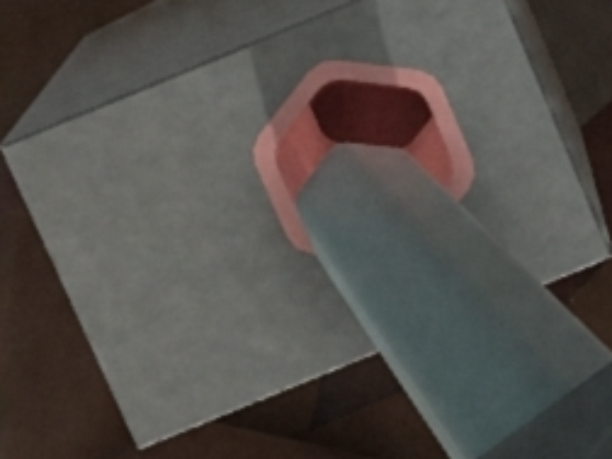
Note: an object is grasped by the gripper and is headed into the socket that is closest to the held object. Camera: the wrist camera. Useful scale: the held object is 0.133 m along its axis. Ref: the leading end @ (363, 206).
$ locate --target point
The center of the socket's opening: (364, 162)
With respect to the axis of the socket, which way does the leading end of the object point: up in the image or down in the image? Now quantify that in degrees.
Down, 2°

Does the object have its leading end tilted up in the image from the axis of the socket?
No

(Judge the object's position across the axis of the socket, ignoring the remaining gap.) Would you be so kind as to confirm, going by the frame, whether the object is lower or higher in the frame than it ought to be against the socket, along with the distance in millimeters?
Lower, 2.6 mm

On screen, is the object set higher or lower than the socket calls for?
lower

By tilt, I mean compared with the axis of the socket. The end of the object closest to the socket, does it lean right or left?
It leans left.

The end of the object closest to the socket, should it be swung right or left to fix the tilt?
It should be swung right.
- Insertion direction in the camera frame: [-0.05, -0.20, 0.98]
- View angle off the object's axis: 12°
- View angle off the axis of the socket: 11°
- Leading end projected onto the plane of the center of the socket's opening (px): (363, 201)
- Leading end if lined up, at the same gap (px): (363, 166)
